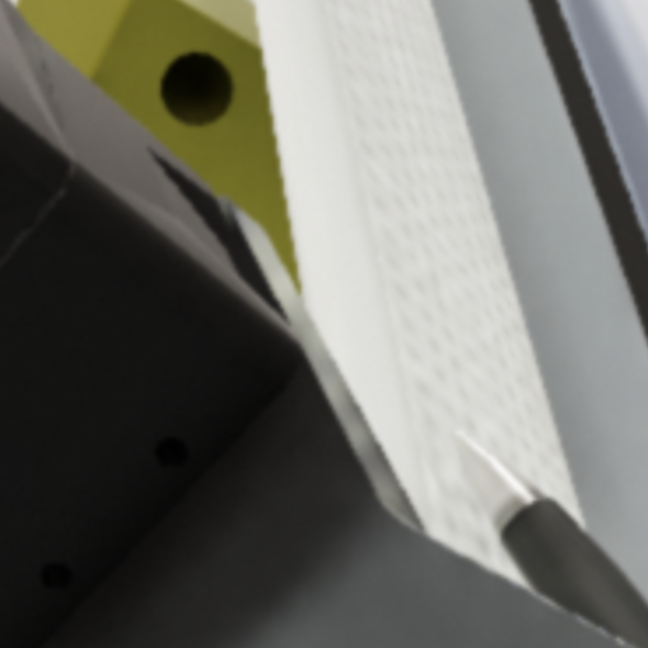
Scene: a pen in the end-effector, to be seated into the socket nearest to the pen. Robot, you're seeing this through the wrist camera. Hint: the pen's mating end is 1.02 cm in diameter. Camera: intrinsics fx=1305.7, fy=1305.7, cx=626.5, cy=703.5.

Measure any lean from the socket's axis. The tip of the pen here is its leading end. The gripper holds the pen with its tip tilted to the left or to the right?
The tip is tilted to the left.
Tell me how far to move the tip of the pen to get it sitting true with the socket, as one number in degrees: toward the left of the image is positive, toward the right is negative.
-7.0°
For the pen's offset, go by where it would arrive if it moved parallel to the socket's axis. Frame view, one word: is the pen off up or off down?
down
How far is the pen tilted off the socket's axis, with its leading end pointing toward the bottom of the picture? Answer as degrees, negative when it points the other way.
-11.7
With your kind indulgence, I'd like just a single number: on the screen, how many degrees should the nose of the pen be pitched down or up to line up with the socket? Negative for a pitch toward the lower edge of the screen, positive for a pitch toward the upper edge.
-11.7°
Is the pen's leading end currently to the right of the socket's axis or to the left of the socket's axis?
right
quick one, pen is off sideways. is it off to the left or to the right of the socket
to the right
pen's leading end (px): [456, 435]
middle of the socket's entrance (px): [197, 89]
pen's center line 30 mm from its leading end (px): [596, 607]
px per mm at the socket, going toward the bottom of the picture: 6.3
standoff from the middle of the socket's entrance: 94.2 mm
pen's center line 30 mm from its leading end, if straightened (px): [570, 588]
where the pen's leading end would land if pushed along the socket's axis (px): [208, 103]
